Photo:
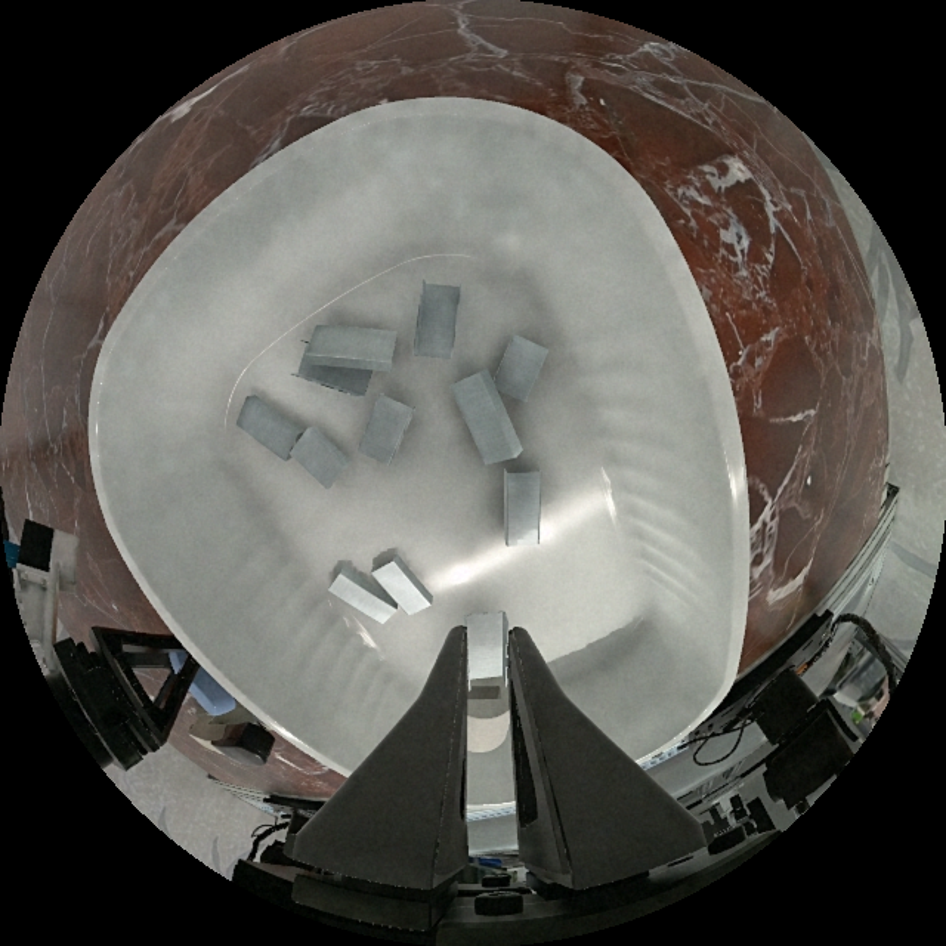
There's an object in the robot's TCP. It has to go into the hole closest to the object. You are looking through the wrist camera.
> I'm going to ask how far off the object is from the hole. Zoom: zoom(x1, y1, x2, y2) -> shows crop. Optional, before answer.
zoom(420, 610, 570, 760)
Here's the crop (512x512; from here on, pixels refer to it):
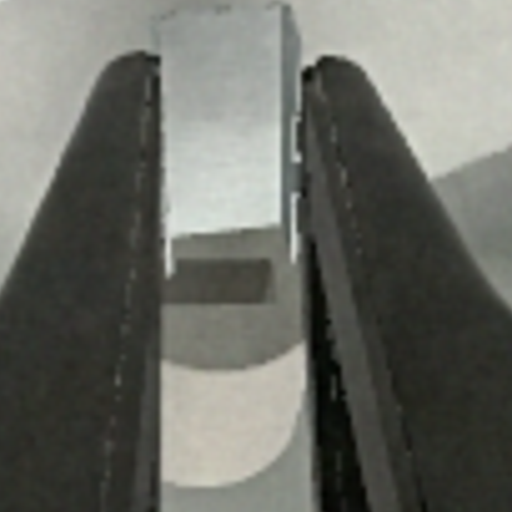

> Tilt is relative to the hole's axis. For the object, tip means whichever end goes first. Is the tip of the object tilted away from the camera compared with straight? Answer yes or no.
no

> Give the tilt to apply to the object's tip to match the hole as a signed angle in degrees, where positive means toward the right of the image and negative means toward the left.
-6°

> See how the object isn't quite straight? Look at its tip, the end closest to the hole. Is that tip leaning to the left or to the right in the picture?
Right

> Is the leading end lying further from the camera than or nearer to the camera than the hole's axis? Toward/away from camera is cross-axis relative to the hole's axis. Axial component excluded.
nearer

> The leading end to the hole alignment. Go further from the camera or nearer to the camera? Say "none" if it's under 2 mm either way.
further

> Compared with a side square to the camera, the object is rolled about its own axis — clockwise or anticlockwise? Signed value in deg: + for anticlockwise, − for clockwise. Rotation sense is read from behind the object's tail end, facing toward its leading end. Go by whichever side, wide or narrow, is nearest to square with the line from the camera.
7

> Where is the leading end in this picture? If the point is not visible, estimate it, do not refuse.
[228, 247]

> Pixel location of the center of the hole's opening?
[216, 282]

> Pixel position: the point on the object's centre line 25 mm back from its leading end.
[224, 66]

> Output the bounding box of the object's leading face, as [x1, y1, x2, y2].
[162, 219, 296, 275]

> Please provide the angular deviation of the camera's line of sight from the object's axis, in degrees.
42 degrees

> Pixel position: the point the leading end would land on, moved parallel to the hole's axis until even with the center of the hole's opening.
[217, 327]

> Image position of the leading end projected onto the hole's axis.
[226, 200]

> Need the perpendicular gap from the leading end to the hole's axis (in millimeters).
6.6 mm
